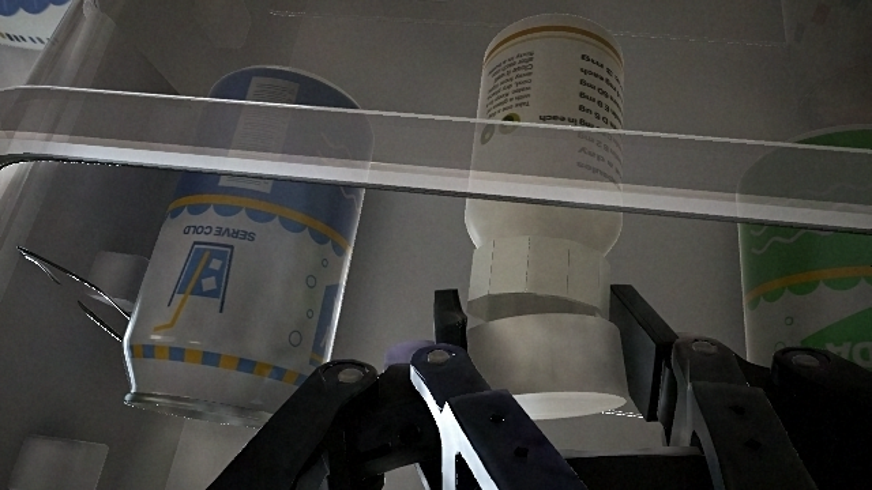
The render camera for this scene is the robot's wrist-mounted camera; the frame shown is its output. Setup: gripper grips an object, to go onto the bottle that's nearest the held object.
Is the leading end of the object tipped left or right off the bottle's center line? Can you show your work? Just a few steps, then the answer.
Leading end at [535, 338]
10 mm back along its center line: [539, 374]
If it were straight, that would be at [533, 374]
The difference has a component of 6.5 px right
At about 3.8 px/mm, that's 6.5 / 3.8 = 1.7 mm
Its rear end leans asin(1.7 / 10) = 10° that way, so its leading end points left
Answer: Left
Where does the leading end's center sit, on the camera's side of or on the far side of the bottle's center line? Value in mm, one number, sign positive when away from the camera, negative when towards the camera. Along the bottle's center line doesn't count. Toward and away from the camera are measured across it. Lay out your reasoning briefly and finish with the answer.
Leading end at [535, 338], bottle at [535, 316]
Gap along the axis ≈ 4.8 mm
Pushed straight on, it lands at [537, 321]
Its miss has a component of 5.4 px away from the camera
Scale that way ≈ 1.01 px/mm
Offset = 5.4 / 1.01 = 5.3 mm
Answer: 5.3
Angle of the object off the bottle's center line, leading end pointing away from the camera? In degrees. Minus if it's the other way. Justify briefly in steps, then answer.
If it were straight, the object would be seen about 76° from end-on
It's seen about 74° from end-on
Its rear end leans 76 - 74 = 2° towards the camera, so its leading end points away from the camera
Answer: 2
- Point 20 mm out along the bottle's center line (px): [529, 391]
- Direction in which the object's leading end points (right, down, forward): [-0.03, -0.90, 0.43]
